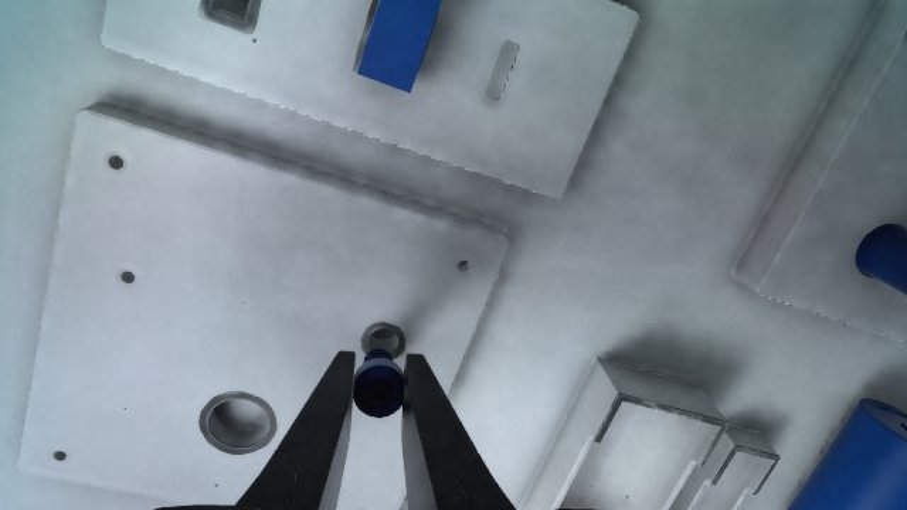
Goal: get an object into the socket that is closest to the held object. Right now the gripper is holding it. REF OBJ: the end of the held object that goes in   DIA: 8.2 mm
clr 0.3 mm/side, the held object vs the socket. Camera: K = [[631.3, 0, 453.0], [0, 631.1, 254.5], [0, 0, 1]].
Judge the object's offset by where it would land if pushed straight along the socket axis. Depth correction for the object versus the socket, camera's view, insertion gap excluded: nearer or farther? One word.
nearer
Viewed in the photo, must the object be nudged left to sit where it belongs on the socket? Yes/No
No
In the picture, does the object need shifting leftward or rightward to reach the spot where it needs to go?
It needs shifting rightward.
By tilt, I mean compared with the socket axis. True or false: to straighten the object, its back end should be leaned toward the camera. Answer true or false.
false
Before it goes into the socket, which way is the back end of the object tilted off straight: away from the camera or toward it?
The back end is tilted 18° toward the camera.
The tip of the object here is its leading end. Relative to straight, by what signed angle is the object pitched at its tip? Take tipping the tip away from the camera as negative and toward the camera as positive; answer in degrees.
-18°
